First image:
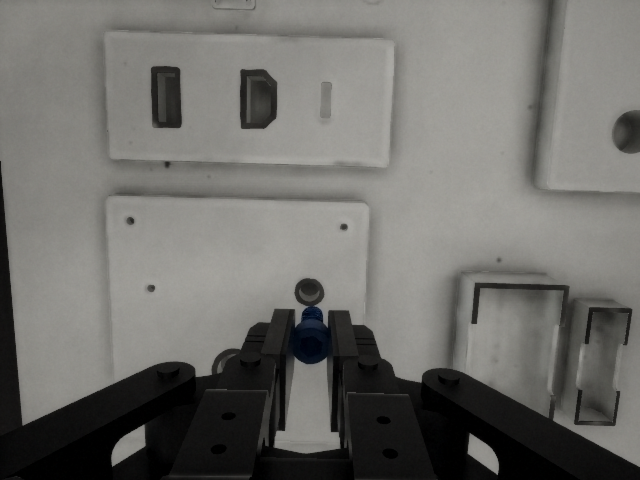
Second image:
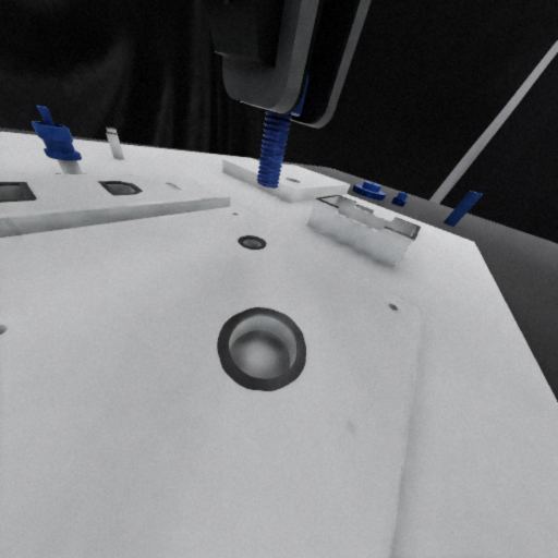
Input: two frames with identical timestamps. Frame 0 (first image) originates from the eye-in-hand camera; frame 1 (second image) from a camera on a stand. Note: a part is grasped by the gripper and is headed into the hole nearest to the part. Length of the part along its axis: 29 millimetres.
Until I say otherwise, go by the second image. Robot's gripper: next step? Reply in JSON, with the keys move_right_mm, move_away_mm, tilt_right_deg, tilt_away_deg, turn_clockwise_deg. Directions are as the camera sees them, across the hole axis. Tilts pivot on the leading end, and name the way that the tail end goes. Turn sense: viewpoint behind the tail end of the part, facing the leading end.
{"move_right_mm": -2.7, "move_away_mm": 0.0, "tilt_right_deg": -1, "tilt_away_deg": 1, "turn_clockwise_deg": 0}
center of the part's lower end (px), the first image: [312, 315]
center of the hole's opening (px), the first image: [309, 292]
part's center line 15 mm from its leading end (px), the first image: [311, 330]
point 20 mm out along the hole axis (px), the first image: [308, 306]
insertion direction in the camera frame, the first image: [0.00, -0.17, 0.99]
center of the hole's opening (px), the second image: [252, 242]
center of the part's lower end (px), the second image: [267, 184]
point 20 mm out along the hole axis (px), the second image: [258, 196]
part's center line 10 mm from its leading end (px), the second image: [272, 151]
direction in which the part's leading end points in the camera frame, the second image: [-0.22, 0.74, 0.64]
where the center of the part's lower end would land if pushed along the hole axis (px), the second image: [258, 243]
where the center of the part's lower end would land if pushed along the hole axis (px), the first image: [313, 297]
